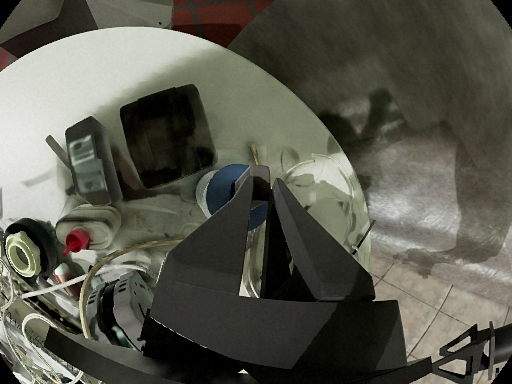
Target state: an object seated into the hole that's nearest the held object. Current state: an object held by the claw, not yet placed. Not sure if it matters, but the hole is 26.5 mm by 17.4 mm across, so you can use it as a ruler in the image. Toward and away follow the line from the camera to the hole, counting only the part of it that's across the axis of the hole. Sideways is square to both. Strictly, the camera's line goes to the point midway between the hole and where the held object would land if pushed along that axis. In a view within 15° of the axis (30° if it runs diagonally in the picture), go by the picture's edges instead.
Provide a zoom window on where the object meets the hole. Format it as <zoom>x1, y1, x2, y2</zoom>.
<zoom>220, 140, 320, 240</zoom>
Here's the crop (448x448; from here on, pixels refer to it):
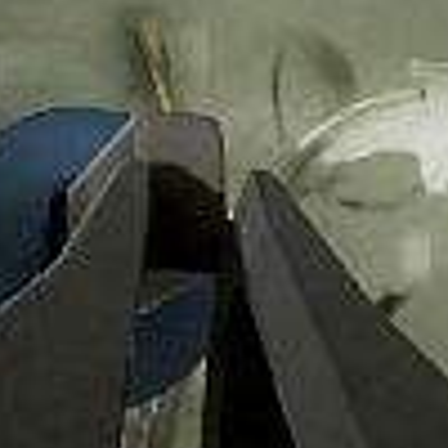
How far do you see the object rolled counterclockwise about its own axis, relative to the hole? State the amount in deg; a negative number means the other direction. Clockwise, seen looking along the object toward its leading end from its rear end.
6
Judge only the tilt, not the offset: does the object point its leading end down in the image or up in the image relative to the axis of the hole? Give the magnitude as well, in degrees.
down, 5°
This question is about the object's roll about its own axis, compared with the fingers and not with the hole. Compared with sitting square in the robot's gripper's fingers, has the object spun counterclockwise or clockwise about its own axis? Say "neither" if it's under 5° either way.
counterclockwise
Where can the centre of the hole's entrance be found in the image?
x=93, y=256
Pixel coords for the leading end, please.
x=102, y=251
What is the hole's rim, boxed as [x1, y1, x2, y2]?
[33, 172, 150, 340]
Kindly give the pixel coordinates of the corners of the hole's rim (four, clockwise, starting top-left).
x=54, y=172, x=150, y=190, x=133, y=340, x=33, y=326
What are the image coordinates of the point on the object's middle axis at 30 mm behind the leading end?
x=166, y=200
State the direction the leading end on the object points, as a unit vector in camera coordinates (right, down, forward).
[-0.35, 0.25, 0.90]
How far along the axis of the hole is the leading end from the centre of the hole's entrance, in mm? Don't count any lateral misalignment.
Hard to tell from this far: probably 0 to 14 mm. A closer look would settle it.
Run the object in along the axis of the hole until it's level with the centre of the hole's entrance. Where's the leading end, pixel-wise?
x=94, y=255
